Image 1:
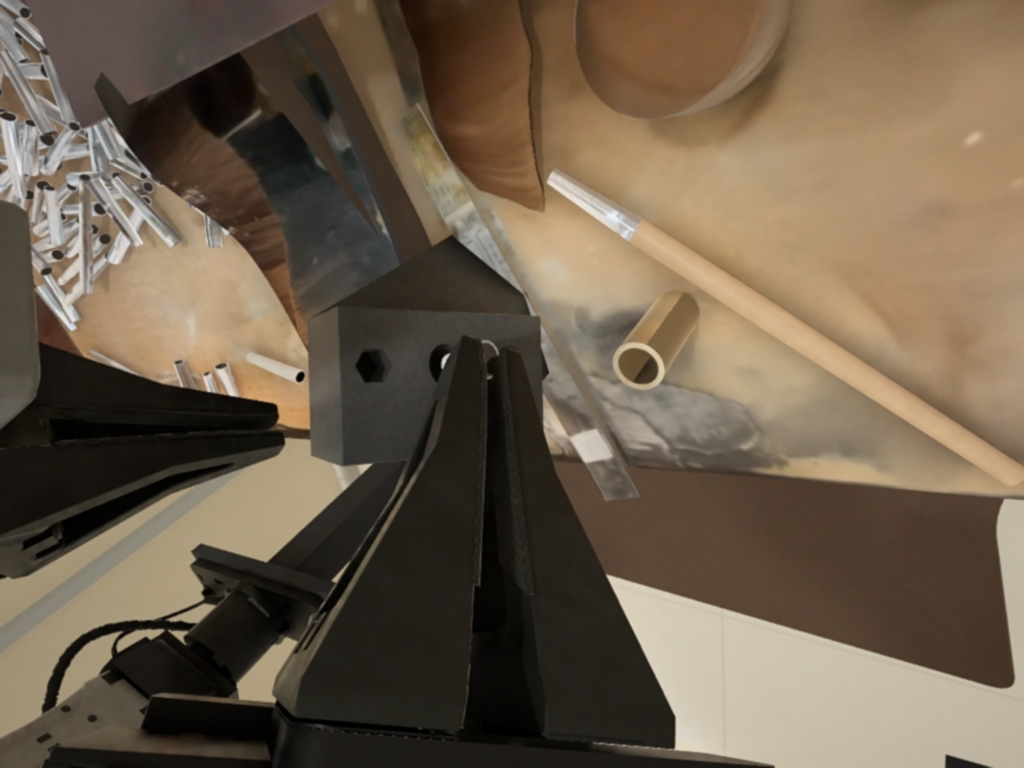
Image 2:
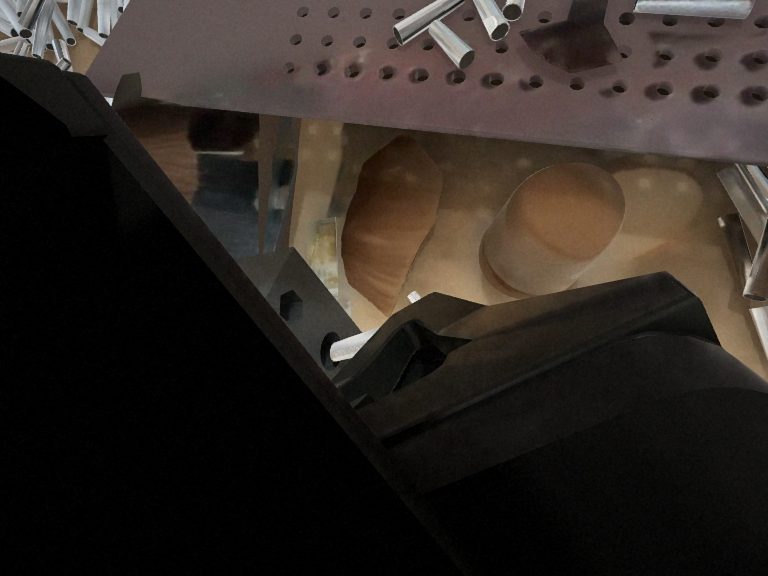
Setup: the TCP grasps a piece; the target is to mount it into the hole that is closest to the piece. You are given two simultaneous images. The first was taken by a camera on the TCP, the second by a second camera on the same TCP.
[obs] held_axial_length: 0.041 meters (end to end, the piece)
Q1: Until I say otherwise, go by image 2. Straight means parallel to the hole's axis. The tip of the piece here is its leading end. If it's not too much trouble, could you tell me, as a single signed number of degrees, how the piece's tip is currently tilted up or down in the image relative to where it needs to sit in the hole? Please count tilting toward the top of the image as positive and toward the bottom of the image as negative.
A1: -8°

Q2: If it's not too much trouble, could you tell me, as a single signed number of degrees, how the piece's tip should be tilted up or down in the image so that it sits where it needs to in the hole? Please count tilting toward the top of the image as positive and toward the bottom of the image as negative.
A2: +8°

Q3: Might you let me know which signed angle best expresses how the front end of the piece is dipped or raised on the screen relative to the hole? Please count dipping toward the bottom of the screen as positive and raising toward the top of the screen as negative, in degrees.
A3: +8°

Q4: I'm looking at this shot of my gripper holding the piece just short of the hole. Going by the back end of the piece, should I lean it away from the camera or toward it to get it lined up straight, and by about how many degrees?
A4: Away from the camera, 12°
